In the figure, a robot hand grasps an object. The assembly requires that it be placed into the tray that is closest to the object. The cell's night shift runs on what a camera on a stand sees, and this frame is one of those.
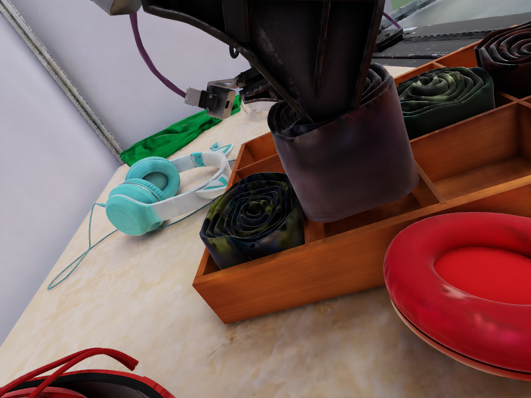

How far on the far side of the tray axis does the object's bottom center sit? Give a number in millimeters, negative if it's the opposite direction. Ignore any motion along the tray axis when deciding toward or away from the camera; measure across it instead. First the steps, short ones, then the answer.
Bottom at [354, 182], tray at [358, 190]
Gap along the axis ≈ 2.0 mm
Pushed straight in, it lands at [355, 185]
Its miss has a component of 5.8 px away from the camera
Scale that way ≈ 0.73 px/mm
Offset = 5.8 / 0.73 = 7.9 mm
Answer: 7.9
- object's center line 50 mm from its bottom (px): [331, 124]
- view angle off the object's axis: 59°
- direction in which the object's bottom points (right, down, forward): [0.45, 0.77, 0.45]
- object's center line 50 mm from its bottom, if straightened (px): [332, 124]
